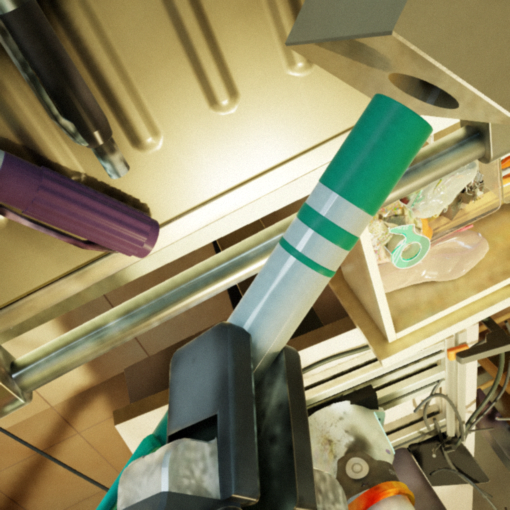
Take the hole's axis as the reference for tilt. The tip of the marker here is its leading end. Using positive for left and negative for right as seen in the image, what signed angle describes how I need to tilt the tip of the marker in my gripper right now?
7°

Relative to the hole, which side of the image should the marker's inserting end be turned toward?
Left

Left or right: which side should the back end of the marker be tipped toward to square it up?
Right

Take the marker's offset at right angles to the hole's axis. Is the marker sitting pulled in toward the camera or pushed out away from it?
Pulled in toward the camera, 9.9 mm.

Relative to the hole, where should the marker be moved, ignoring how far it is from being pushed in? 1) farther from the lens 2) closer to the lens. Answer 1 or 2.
1

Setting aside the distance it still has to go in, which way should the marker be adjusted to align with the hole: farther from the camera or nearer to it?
Farther

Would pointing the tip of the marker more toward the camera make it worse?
Yes

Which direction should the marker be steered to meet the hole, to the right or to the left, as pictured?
It should be steered to the right.

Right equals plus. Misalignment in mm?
-1.6 mm
